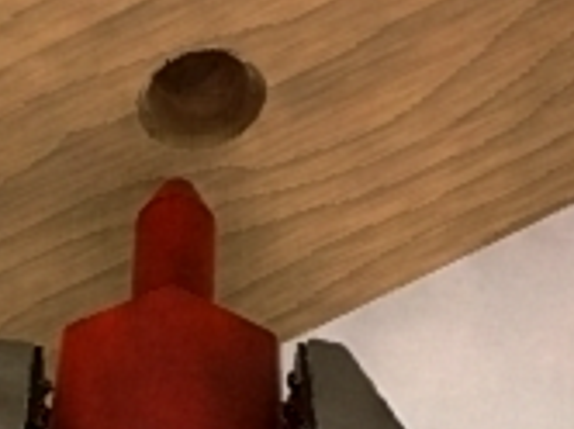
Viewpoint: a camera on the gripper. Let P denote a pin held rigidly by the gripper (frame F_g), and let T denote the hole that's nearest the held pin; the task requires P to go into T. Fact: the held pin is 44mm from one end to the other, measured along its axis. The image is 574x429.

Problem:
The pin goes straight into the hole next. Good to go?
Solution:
No. Swing the pin's back end 11.3 deg to the right and 5.0 deg away from the viewer, pivoting on its leading end. Shift the pin 4.1 mm to the right and 7.9 mm toward the viewer. Then slide it straight in.
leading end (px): (177, 190)
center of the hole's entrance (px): (201, 99)
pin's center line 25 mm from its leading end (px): (168, 397)
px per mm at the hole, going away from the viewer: 9.1
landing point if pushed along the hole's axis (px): (174, 180)
